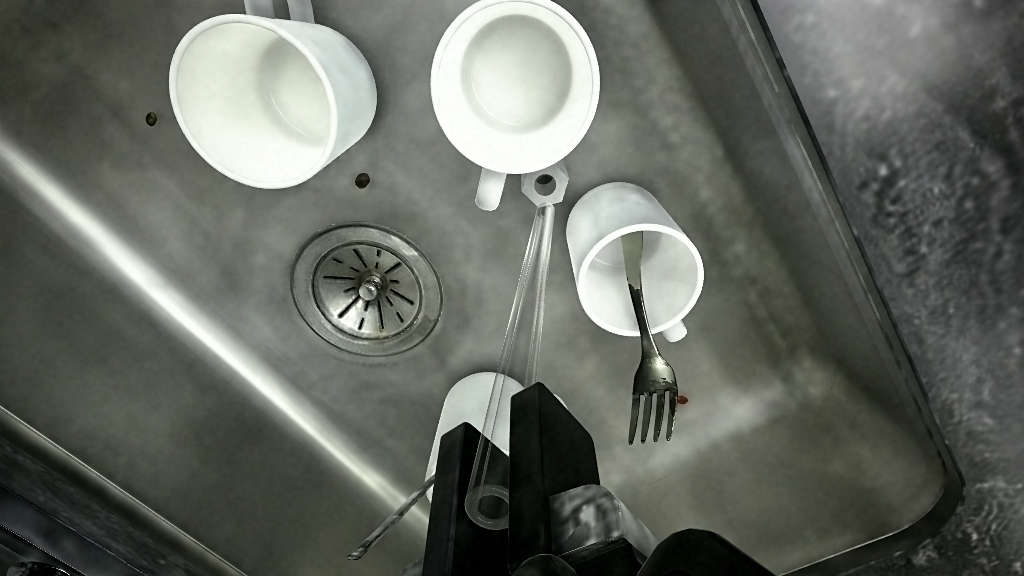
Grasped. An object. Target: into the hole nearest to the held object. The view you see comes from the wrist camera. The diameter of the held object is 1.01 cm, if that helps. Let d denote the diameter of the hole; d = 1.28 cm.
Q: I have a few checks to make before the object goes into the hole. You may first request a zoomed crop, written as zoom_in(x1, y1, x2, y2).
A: zoom_in(480, 160, 580, 260)
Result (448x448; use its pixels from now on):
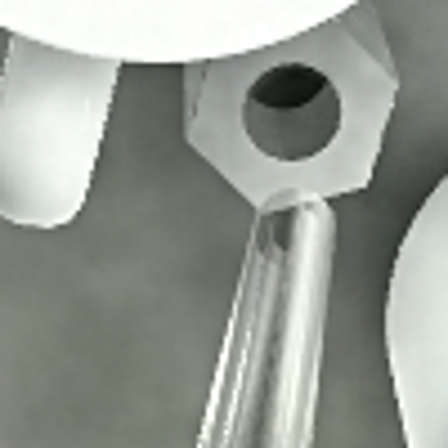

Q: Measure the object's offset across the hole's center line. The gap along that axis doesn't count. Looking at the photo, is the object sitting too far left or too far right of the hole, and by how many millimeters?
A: Too far left, 1.8 mm

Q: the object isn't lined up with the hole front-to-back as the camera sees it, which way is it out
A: back, away from the camera

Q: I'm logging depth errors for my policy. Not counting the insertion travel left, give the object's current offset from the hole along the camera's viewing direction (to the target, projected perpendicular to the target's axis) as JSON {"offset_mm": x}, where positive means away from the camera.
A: {"offset_mm": 7.6}

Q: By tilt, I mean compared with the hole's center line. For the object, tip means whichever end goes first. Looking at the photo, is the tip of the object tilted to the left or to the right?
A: To the right.

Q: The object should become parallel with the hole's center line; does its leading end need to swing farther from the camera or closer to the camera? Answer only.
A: closer

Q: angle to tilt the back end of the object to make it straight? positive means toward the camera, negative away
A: -4.6°

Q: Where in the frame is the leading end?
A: (294, 229)

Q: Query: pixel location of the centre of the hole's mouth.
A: (292, 112)

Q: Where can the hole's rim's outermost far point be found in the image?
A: (299, 160)

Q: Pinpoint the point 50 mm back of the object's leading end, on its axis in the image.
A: (272, 351)

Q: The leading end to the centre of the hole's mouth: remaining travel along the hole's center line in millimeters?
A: 24.5 mm

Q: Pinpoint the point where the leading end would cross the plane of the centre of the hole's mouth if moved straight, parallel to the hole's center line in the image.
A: (286, 171)

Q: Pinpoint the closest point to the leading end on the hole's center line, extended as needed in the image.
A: (300, 167)

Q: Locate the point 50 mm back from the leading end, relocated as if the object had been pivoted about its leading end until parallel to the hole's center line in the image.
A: (316, 382)
